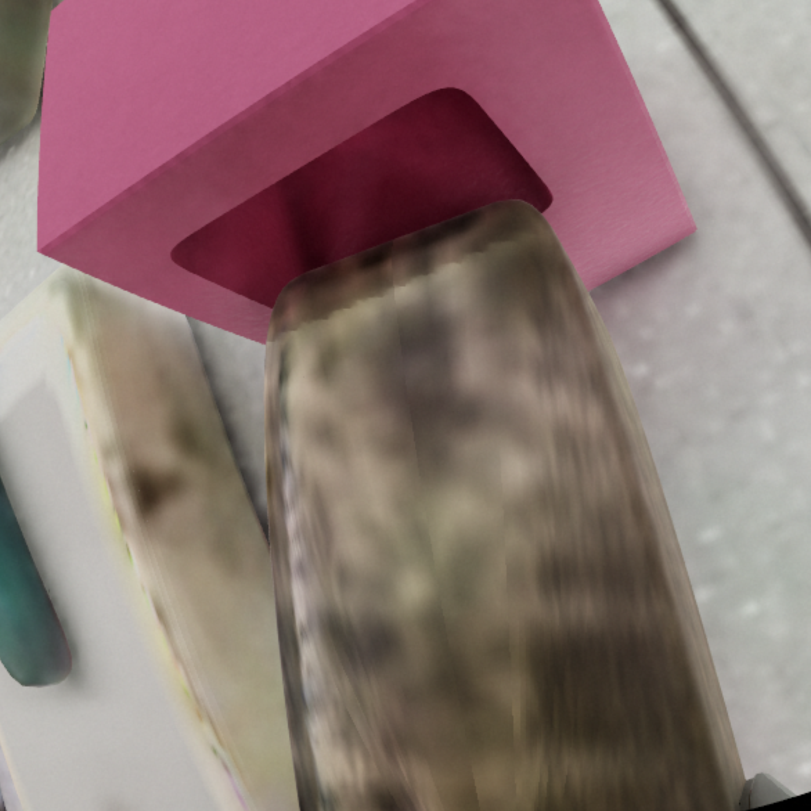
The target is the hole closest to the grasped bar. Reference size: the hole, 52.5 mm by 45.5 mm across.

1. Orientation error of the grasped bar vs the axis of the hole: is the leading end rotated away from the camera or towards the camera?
Away
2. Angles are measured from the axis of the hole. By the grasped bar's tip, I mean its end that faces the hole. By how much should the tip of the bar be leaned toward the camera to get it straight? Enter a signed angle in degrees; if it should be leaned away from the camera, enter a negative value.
6°
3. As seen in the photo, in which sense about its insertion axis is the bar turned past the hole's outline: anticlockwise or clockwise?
clockwise
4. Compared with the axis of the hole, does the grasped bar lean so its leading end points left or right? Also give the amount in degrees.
8° right
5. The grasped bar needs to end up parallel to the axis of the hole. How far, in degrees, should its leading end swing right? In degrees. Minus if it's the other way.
-8
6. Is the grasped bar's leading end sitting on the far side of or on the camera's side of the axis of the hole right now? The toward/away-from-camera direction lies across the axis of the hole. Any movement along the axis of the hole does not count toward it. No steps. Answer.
Far side
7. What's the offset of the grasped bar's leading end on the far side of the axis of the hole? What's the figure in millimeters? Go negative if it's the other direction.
+17.0
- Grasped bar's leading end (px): (437, 280)
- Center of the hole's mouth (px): (374, 230)
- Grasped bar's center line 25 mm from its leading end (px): (461, 409)
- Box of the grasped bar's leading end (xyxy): [283, 184, 572, 350]
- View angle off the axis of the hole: 59°
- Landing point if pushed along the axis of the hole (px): (431, 262)
